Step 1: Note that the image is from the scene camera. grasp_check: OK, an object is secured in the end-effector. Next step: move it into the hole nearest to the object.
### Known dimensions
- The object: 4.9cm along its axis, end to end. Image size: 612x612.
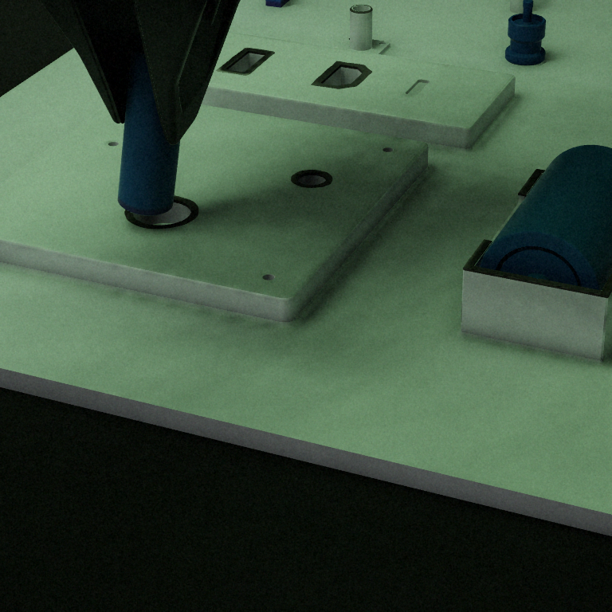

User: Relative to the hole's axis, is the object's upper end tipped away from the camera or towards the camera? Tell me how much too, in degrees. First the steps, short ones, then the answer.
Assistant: If it were straight, the object would be seen about 64° from end-on
It's seen about 60° from end-on
Its upper end leans 64 - 60 = 4° towards the camera, so its lower end points away from the camera
Final answer: towards, 4°

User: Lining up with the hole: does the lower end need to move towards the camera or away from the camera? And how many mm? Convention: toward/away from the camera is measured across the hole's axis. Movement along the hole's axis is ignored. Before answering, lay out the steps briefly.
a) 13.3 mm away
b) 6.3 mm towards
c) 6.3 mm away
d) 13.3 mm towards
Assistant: Lower end at [145, 202], hole at [162, 211]
Gap along the axis ≈ 6.4 mm
Pushed straight in, it lands at [146, 222]
Its miss has a component of 9.7 px towards the camera
Scale that way ≈ 1.54 px/mm
Offset = 9.7 / 1.54 = 6.3 mm
Final answer: c

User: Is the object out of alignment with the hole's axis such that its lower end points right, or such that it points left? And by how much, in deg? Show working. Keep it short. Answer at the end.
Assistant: Lower end at [145, 202]
30 mm back along its center line: [154, 109]
If it were straight, that would be at [139, 106]
The difference has a component of 15.3 px right
At about 3.59 px/mm, that's 15.3 / 3.59 = 4.3 mm
Its upper end leans asin(4.3 / 30) = 8° that way, so its lower end points left
Final answer: left, 8°

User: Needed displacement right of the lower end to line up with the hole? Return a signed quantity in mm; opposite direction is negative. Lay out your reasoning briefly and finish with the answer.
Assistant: Lower end at [145, 202], hole at [162, 211]
Gap along the axis ≈ 6.4 mm
Pushed straight in, it lands at [146, 222]
Its miss has a component of 16.1 px left
Scale that way ≈ 3.43 px/mm
Offset = 16.1 / 3.43 = 4.7 mm
Final answer: 4.7
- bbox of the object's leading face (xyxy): [117, 188, 172, 216]
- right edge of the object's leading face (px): [173, 204]
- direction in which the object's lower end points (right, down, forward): [-0.14, 0.83, 0.54]
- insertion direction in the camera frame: [0.01, 0.87, 0.50]
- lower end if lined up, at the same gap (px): [160, 192]
